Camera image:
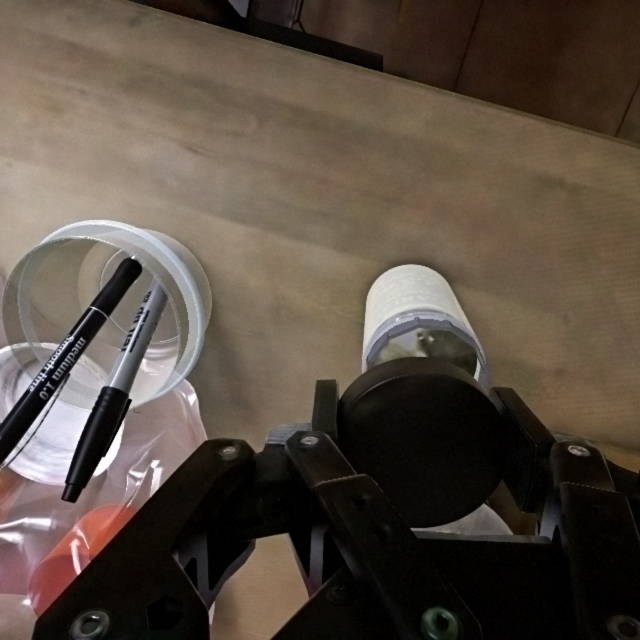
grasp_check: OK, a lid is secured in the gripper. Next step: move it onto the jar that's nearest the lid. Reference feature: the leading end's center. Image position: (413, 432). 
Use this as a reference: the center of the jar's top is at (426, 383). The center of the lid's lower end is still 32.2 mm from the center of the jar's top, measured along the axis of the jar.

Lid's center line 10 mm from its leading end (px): (419, 448)

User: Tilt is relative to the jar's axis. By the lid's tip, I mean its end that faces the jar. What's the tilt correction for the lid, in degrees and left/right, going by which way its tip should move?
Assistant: 4.4° right

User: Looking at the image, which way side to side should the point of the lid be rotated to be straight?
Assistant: Right

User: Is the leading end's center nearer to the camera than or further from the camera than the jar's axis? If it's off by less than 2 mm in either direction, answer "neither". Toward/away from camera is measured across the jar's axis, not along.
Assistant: neither

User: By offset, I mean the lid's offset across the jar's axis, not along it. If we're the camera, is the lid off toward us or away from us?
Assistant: away from us
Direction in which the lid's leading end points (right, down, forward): [0.02, -0.28, 0.96]

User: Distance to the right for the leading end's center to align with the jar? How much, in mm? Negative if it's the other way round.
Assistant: 8.0
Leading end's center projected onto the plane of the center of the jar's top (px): (406, 389)
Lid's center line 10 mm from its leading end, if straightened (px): (416, 449)
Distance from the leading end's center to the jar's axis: 8.0 mm
